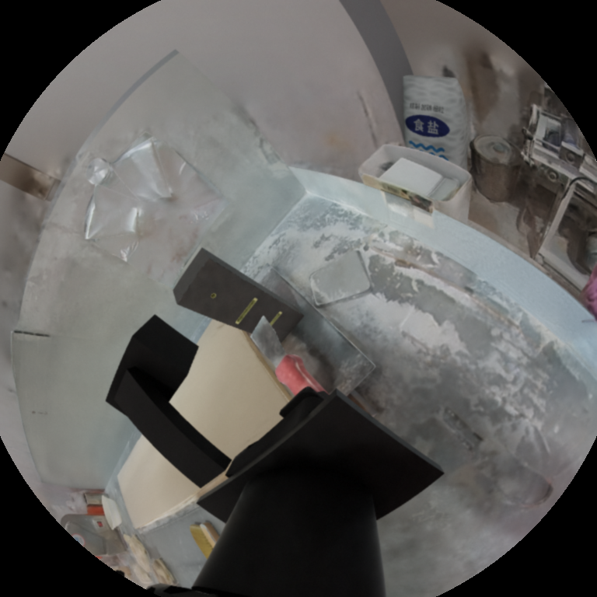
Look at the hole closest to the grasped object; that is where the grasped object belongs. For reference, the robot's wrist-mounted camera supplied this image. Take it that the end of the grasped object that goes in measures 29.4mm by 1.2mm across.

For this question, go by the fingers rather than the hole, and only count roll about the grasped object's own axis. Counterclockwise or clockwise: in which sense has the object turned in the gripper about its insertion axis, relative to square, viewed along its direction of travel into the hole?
Counterclockwise
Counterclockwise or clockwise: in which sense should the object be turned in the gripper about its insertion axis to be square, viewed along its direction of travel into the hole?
Clockwise
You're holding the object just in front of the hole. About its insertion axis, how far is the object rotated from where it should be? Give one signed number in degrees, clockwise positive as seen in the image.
-10.7°
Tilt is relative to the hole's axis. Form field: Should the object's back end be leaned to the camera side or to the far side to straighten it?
The back end should be leaned 2.0° to the far side.
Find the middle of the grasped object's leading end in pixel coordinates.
(256, 326)
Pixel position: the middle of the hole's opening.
(246, 311)
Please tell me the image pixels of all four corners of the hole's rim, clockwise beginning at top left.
(253, 299), (256, 301), (239, 322), (236, 321)
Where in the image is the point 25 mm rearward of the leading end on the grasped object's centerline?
(267, 341)
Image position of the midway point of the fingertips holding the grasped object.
(318, 408)
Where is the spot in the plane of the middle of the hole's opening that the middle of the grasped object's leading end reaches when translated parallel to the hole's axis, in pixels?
(244, 309)
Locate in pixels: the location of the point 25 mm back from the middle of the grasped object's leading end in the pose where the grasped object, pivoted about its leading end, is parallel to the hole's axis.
(268, 341)
